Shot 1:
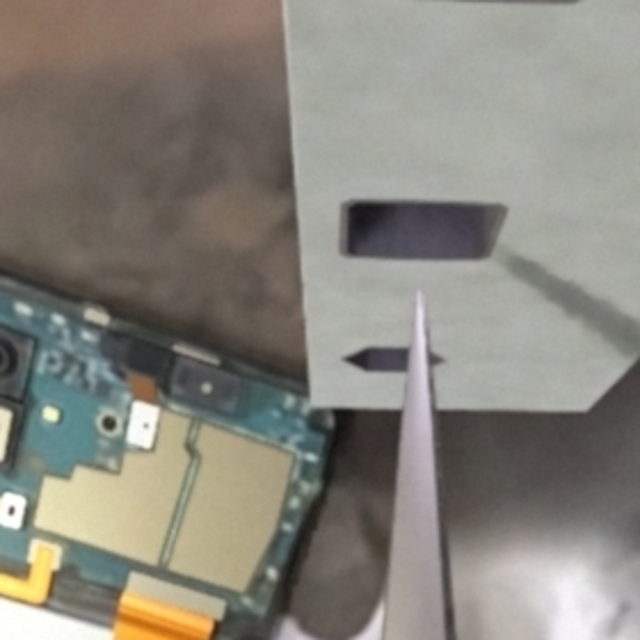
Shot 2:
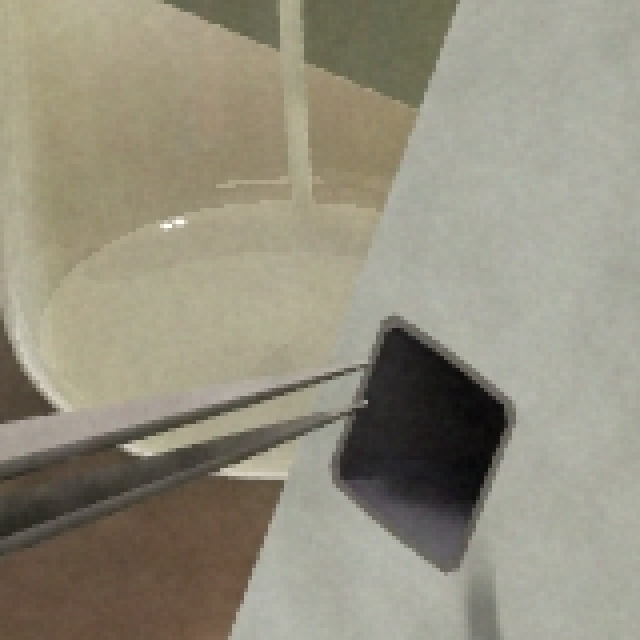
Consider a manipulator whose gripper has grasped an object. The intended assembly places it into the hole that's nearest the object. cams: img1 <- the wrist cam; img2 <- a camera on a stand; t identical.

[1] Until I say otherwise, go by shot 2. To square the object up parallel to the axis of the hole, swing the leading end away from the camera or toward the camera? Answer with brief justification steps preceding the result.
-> If it were straight, the object would be seen about 45° from end-on
It's seen about 52° from end-on
Its tail end leans 52 - 45 = 7° away from the camera, so its leading end points toward the camera
Answer: away
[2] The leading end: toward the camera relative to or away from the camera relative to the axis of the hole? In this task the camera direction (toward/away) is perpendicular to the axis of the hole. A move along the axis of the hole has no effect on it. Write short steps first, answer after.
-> Shot 2: leading end at (367,384), hole at (420,443)
Shot 1: leading end at (420,291), hole at (419,232)
Let g be the gap along the axis, d the offset away from shot 2's camera, and s the offset downward in shot 2
s ≈ -4.3 mm
In shot 2 it looks 3.5 mm out along the axis: 0.7 g + 0.71 d + 0.01 s = 3.5
In shot 1 it looks 0.1 mm across the axis (right is positive): -0.9 d + 0.43 s = 0.1
Solving: g = 7.3 mm, d = -2.2 mm
Answer: toward
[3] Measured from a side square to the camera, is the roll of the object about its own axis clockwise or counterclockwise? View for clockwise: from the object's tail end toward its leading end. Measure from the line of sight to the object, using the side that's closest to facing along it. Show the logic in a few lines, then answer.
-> Across its leading end, its midline runs from (366,408) to (367,359)
Square to the camera, that would run from (374,409) to (359,359)
So it's rolled about 27° clockwise
Answer: clockwise
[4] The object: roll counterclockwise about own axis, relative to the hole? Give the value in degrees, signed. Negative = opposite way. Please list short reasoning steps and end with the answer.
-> Across its leading end, its midline runs from (366,408) to (367,359)
Matched to the hole, that would run from (363,406) to (371,361)
So it's rolled about 12° counterclockwise
Answer: 12
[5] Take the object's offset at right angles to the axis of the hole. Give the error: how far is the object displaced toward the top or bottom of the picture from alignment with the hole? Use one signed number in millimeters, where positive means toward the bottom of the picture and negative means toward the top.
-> -4.3 mm
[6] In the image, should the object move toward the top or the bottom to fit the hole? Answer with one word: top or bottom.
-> bottom
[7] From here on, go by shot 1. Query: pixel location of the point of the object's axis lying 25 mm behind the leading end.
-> (419,572)
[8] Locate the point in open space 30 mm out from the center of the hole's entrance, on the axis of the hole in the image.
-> (420,554)
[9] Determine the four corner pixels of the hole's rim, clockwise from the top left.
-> (348,201), (502,205), (482,259), (346,256)
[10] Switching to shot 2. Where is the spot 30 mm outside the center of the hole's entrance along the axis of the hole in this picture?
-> (94,455)
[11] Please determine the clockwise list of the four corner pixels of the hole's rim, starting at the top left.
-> (391,318), (513,408), (449,570), (333,476)
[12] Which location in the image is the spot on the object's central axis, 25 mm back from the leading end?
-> (70,468)
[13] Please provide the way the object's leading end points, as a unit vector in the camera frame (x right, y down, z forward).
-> [0.74, -0.27, 0.61]
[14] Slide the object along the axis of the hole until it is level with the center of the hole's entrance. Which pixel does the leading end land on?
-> (439,382)
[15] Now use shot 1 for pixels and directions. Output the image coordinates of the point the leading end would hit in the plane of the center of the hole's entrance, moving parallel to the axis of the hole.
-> (420,211)
